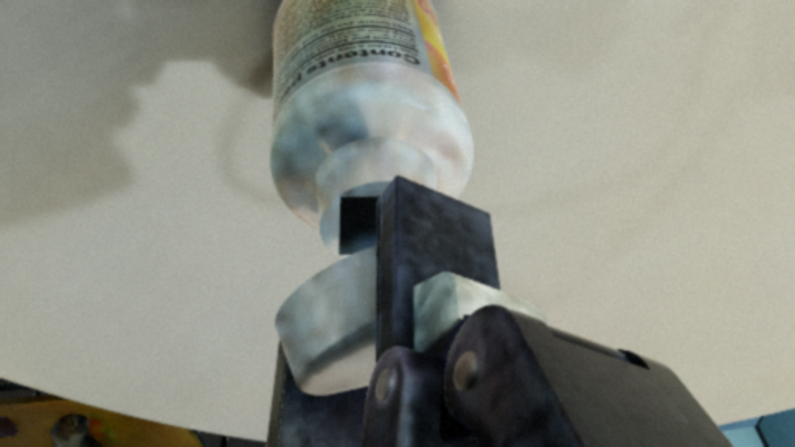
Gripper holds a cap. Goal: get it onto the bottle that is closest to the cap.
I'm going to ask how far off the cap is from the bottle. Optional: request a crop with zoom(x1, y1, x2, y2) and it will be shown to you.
zoom(150, 0, 560, 410)
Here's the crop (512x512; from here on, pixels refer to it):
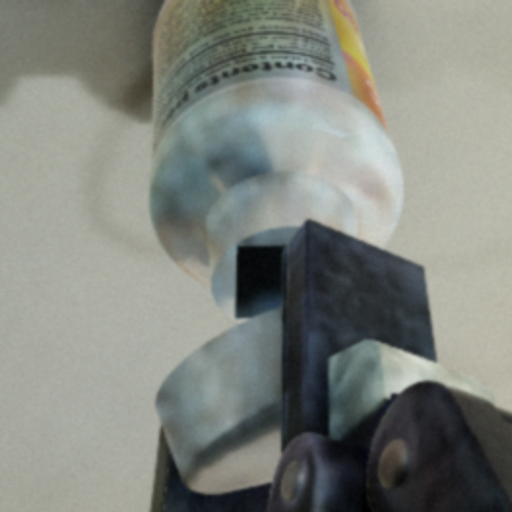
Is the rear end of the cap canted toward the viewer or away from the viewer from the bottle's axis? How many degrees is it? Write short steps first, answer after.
If it were straight, the cap would be seen about 52° from end-on
It's seen about 68° from end-on
Its rear end leans 68 - 52 = 16° away from the viewer, so its leading end points toward the viewer
Final answer: Away, 16°
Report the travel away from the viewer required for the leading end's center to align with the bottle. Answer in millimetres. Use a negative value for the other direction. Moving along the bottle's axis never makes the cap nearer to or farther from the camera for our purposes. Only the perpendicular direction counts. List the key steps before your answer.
Leading end at x=272, y=365, bottle at x=288, y=283
Gap along the axis ≈ 32.7 mm
Pushed straight on, it lands at x=257, y=227
Its miss has a component of 58.2 px toward the viewer
Scale that way ≈ 3.66 px/mm
Offset = 58.2 / 3.66 = 15.9 mm
Final answer: 15.9
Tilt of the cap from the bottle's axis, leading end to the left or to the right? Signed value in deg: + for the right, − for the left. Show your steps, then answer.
Leading end at x=272, y=365
10 mm back along its center line: x=296, y=419
If it were straight, that would be at x=277, y=416
The difference has a component of 18.3 px to the right
At about 6.47 px/mm, that's 18.3 / 6.47 = 2.8 mm
Its rear end leans asin(2.8 / 10) = 16° that way, so its leading end points to the left
Final answer: -16
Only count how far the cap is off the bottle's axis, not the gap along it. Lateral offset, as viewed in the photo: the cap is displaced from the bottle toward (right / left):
Left
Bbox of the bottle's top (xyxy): [211, 226, 363, 332]
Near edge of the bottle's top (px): x=282, y=226
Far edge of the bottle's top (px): x=293, y=332
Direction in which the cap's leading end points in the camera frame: [-0.40, -0.81, 0.44]
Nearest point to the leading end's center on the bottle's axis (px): x=306, y=418
